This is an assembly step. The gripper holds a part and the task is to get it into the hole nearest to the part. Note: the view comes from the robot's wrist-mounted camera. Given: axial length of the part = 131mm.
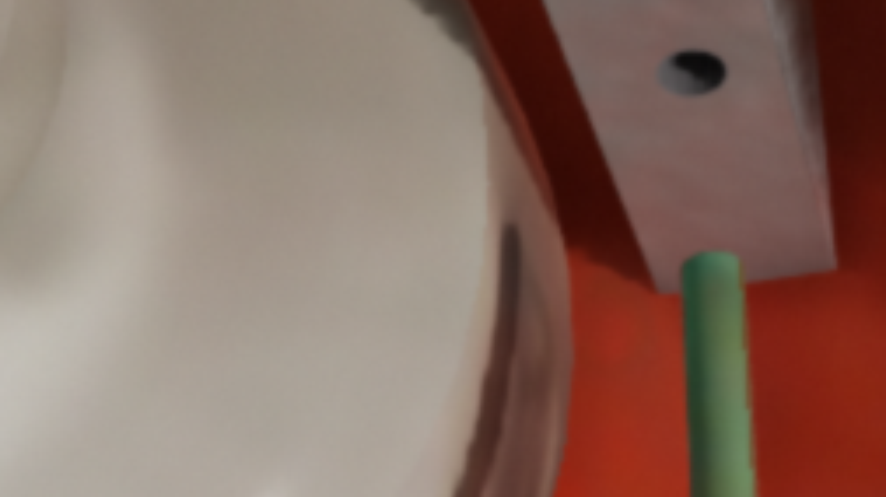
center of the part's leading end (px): (711, 265)
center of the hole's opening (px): (692, 73)
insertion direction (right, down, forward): [-0.02, -0.86, 0.51]
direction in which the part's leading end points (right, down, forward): [-0.02, -0.89, 0.45]
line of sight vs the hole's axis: 51 degrees
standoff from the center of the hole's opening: 25.4 mm
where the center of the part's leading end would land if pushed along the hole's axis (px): (701, 75)
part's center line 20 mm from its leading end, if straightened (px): (720, 431)
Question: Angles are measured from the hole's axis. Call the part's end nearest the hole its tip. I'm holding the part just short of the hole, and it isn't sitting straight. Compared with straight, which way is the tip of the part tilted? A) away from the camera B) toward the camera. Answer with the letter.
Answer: B
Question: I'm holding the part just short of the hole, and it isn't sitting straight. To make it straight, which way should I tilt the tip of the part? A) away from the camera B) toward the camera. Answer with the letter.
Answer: A
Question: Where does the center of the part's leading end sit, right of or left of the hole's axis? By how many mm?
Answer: right, 1.0 mm
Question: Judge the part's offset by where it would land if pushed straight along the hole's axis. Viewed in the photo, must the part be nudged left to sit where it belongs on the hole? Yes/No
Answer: Yes
